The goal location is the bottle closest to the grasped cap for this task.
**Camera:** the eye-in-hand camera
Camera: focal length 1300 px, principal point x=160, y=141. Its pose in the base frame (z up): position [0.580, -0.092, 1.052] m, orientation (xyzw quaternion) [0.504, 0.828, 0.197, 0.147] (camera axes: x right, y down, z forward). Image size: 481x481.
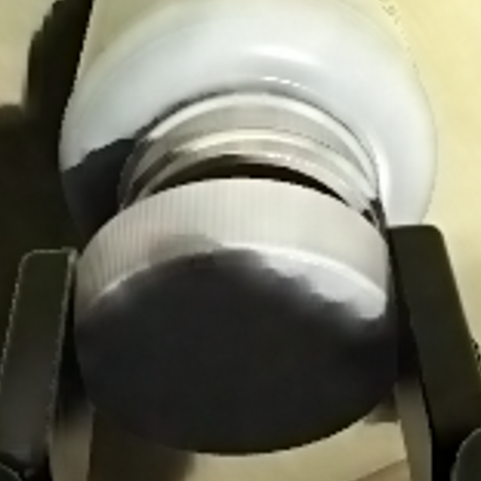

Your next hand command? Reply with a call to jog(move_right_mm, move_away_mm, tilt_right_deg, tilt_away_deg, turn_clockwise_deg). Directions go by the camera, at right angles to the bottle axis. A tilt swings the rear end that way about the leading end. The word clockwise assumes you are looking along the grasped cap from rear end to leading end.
jog(2.1, 1.9, -2, -15, 0)
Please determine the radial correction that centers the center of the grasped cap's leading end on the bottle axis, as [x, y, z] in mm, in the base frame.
[0.6, 2.7, 0.0]
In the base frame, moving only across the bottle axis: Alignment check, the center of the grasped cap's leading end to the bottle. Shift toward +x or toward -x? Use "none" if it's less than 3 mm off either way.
none
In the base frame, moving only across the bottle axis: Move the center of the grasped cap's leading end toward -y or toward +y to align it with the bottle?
+y
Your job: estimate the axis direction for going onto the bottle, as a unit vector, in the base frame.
[0.00, 0.00, -1.00]
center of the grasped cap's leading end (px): x=234, y=292
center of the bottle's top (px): x=250, y=268
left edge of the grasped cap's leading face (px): x=74, y=297
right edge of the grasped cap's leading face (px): x=397, y=286
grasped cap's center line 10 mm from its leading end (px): x=238, y=355
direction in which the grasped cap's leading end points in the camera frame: [0.00, -0.68, 0.73]
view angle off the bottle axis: 34°
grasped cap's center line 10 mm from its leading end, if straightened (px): x=235, y=340
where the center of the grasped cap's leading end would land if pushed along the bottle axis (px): x=234, y=256
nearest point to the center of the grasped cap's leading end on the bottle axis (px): x=251, y=304
